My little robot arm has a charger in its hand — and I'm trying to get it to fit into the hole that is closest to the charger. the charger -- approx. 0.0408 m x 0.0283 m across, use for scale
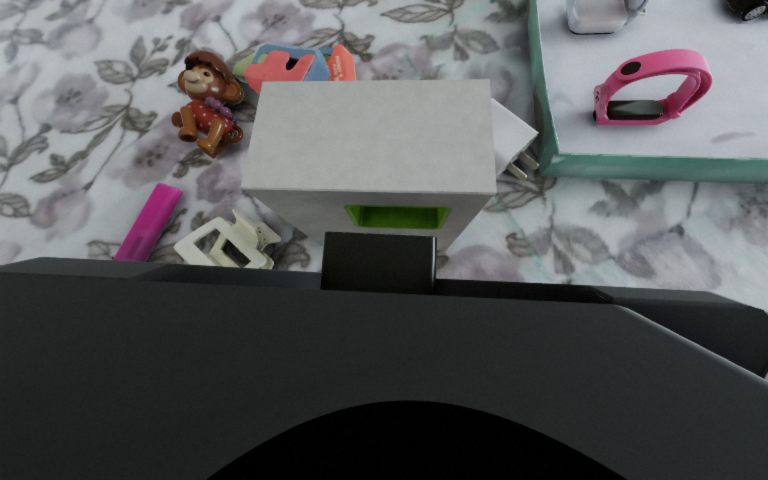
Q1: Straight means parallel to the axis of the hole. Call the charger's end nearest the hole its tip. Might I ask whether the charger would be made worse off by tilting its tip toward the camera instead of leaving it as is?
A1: Yes
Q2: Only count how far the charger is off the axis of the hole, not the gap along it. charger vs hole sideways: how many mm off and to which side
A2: 7 mm, left
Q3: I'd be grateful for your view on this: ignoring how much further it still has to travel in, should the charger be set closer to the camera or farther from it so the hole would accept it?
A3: farther
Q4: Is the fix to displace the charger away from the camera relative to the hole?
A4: Yes
